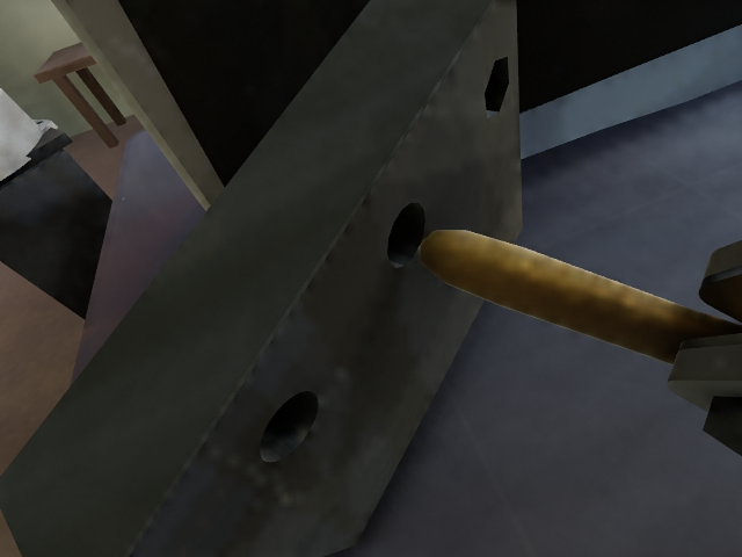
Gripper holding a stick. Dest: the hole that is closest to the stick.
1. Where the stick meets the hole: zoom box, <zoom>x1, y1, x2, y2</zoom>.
<zoom>340, 100, 620, 380</zoom>
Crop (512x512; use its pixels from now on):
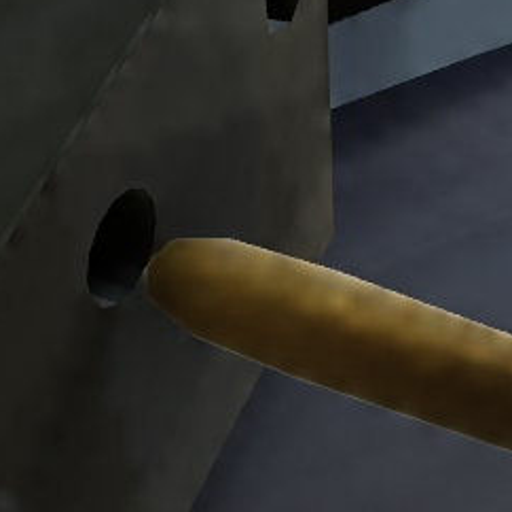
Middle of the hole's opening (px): (123, 248)
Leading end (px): (152, 267)
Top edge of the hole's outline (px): (144, 188)
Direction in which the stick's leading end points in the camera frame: [-0.78, -0.35, 0.52]
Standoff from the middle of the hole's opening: 3.7 mm
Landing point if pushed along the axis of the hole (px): (129, 259)
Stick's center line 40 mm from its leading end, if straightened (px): (482, 382)

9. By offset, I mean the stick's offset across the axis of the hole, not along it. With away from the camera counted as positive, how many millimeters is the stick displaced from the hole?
2.5 mm

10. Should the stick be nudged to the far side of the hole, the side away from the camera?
No

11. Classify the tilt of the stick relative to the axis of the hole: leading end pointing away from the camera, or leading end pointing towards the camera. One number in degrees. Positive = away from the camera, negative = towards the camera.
1
